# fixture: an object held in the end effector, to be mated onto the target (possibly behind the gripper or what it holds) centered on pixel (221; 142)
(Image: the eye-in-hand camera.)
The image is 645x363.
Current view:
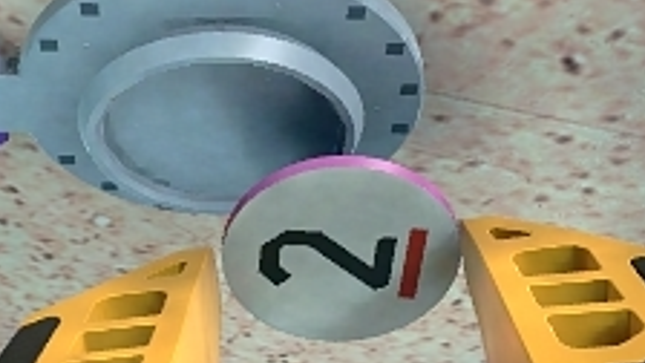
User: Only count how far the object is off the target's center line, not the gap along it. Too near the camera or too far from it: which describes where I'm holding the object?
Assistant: Too far from it.
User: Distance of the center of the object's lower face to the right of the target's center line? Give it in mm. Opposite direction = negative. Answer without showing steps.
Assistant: 19.7
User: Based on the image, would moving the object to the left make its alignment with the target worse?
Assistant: No
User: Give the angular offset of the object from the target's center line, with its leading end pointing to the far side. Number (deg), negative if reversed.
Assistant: 16
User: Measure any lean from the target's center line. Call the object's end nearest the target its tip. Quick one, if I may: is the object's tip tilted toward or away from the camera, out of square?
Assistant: Away
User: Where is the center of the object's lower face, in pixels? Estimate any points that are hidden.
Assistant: (340,246)
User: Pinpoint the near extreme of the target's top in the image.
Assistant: (211,54)
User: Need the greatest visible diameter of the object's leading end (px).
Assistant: 236
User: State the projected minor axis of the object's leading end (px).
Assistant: 173
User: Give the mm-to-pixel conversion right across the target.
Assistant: 5.8
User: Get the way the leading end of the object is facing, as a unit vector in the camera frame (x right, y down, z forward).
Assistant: [0.01, -0.58, 0.81]
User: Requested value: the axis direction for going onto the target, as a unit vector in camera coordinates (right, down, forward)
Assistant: [-0.01, -0.79, 0.62]
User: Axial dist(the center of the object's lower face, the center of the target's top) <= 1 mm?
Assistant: No
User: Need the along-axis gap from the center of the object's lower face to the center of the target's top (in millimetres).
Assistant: 16.5
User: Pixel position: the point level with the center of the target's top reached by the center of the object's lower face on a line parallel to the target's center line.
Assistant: (334,166)
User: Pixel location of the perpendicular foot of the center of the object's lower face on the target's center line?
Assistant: (221,224)
